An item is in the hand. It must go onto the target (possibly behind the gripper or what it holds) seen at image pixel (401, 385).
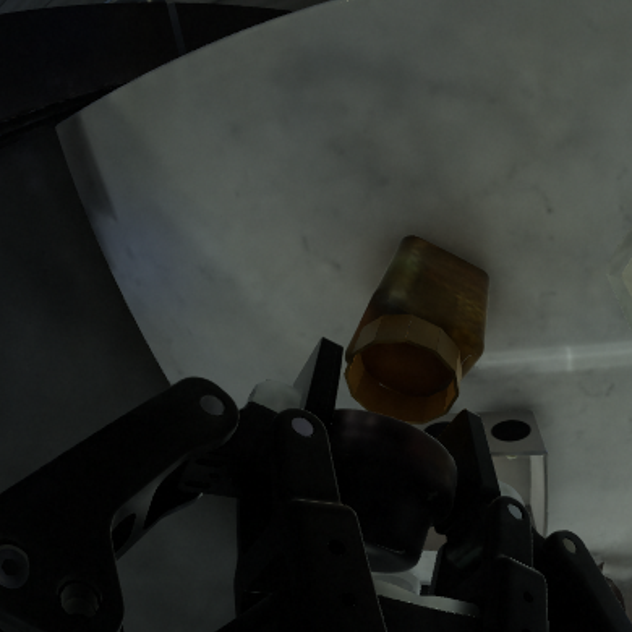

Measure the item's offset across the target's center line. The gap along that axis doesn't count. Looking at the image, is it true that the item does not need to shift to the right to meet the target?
No

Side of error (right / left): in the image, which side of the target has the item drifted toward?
Left

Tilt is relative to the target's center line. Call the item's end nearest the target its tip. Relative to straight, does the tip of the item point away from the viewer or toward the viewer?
toward

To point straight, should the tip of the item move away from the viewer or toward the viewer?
away
